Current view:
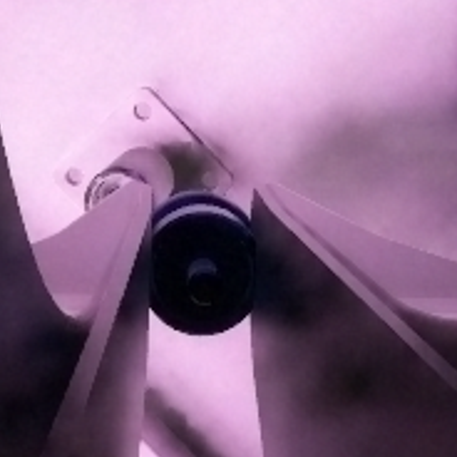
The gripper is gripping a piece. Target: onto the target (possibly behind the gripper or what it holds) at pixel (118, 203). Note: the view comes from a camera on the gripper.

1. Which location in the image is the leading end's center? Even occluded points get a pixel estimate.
[197, 250]

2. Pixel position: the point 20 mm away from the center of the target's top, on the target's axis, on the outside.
[79, 245]

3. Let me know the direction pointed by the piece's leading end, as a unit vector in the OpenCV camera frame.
[-0.07, 0.02, 1.00]

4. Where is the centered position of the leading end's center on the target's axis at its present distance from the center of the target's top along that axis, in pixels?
[111, 211]

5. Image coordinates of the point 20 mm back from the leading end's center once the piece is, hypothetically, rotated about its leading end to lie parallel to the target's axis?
[169, 301]

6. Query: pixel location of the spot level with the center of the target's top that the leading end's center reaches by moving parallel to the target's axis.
[202, 241]

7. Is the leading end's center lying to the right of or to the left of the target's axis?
Right

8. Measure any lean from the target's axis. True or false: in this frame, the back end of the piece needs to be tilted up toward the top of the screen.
False

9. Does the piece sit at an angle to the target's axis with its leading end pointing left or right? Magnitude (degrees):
Left, 10°

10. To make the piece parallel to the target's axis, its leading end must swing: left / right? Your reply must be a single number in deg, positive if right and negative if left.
10

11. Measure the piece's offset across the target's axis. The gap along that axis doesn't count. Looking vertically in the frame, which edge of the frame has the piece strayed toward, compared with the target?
The bottom edge

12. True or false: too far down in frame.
True
